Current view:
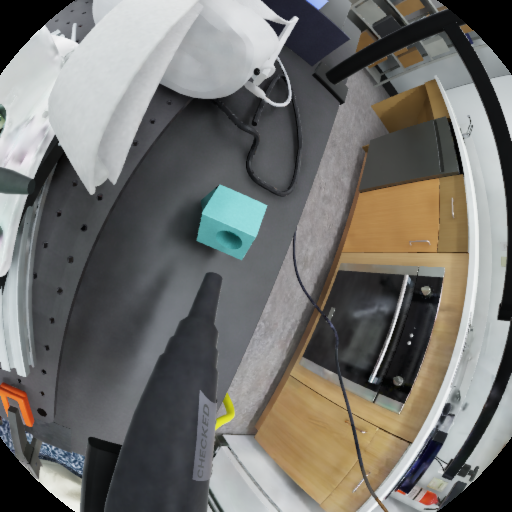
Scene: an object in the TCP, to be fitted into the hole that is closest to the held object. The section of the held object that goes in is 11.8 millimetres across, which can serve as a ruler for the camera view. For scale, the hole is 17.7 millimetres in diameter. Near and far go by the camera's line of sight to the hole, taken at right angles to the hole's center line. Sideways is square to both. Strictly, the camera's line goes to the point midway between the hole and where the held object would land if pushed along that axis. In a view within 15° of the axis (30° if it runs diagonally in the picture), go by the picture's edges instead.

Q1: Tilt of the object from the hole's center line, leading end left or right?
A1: Left
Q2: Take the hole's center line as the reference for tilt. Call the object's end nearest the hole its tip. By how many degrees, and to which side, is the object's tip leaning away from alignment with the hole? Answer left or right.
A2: 5 degrees, left
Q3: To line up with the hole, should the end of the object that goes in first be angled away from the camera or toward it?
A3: toward
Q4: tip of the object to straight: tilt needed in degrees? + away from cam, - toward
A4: -6°
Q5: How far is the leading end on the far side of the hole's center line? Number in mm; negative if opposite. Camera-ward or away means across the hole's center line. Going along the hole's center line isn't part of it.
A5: -4.3
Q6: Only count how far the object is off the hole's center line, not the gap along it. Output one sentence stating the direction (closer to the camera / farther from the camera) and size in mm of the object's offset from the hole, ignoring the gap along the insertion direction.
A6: The object is 4.3 mm closer to the camera.
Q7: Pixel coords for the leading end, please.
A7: (213, 277)
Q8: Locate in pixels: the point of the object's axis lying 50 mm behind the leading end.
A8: (188, 370)
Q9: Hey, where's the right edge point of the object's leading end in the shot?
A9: (222, 280)
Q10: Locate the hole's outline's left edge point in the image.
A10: (215, 234)
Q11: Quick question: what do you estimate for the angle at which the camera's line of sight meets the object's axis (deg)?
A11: 60°
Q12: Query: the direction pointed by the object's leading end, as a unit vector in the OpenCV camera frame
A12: [0.14, -0.77, 0.62]
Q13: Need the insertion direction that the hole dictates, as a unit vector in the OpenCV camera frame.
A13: [0.26, -0.79, 0.55]
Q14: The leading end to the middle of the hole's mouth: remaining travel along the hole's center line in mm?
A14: 29.1 mm
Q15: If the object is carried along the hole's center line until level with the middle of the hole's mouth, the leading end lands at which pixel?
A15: (231, 236)
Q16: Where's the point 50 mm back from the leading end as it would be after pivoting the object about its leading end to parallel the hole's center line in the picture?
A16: (178, 367)
